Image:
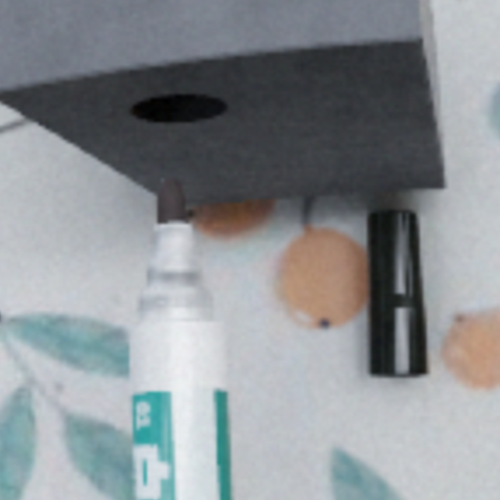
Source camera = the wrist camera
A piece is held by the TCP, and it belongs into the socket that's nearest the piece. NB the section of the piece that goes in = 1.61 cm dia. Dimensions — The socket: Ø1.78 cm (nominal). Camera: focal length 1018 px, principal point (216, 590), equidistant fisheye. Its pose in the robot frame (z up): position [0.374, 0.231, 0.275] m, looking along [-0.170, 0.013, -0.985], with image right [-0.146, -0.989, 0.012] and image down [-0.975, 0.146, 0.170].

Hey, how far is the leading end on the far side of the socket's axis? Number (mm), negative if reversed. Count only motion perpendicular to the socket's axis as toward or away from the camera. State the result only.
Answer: -11.6
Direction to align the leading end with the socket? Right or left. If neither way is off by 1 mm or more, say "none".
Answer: right
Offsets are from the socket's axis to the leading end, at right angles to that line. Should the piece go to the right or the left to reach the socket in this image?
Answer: The right
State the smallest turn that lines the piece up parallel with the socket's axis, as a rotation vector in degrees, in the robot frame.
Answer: [0, -2, 0]
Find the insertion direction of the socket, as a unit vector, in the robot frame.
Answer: [0.99, -0.11, 0.00]
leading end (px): (170, 179)
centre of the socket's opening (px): (178, 109)
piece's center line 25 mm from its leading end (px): (176, 322)
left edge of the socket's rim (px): (129, 111)
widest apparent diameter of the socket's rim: 98 px
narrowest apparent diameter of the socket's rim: 28 px
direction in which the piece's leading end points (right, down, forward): [-0.04, -0.99, -0.13]
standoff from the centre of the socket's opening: 16.2 mm
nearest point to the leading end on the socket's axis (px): (182, 193)
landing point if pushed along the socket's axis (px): (167, 90)
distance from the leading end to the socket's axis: 11.7 mm
